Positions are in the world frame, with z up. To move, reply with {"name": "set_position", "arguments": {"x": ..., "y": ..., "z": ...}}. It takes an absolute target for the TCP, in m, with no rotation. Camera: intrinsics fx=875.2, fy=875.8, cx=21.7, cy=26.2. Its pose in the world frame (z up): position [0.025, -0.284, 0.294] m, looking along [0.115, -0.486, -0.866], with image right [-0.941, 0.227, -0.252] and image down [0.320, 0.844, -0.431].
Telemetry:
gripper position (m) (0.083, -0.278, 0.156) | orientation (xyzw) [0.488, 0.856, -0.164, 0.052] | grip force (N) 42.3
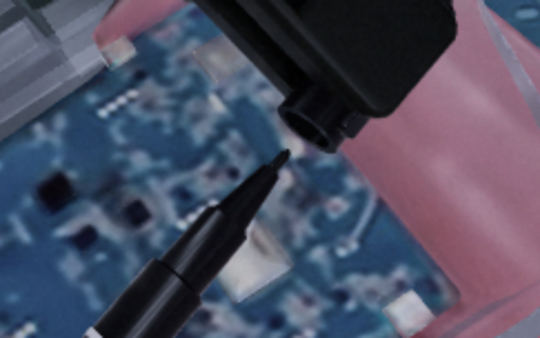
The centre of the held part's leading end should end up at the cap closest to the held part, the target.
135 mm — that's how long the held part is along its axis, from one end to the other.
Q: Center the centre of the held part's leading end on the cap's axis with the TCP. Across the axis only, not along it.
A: {"name": "set_position", "arguments": {"x": 0.083, "y": -0.278, "z": 0.154}}

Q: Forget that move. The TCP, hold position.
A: {"name": "set_position", "arguments": {"x": 0.083, "y": -0.278, "z": 0.156}}

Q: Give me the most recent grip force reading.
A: 42.3 N
